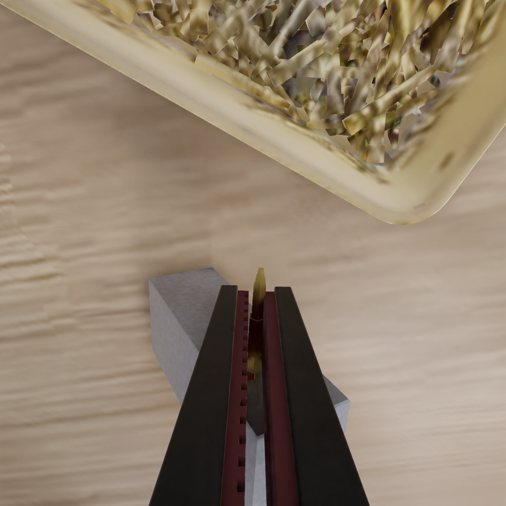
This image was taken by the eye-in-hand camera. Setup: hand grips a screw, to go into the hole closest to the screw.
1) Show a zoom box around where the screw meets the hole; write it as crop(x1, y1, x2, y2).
crop(160, 260, 310, 410)
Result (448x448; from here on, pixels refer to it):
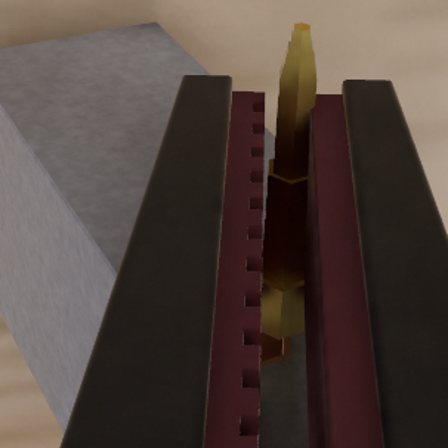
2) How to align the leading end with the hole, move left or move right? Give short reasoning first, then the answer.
Leading end at (279, 317), hole at (252, 340)
Gap along the axis ≈ 2.7 mm
Pushed straight in, it lands at (277, 340)
Its miss has a component of 25.9 px right
Scale that way ≈ 10.04 px/mm
Offset = 25.9 / 10.04 = 2.6 mm
Answer: left
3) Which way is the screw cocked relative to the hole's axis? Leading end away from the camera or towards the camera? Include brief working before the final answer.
If it were straight, the screw would be seen about 52° from end-on
It's seen about 48° from end-on
Its rear end leans 52 - 48 = 4° towards the camera, so its leading end points away from the camera
Answer: away
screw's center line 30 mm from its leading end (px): (300, 56)
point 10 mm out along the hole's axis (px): (256, 257)
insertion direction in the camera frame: [-0.05, 0.92, 0.39]
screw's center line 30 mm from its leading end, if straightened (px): (296, 46)
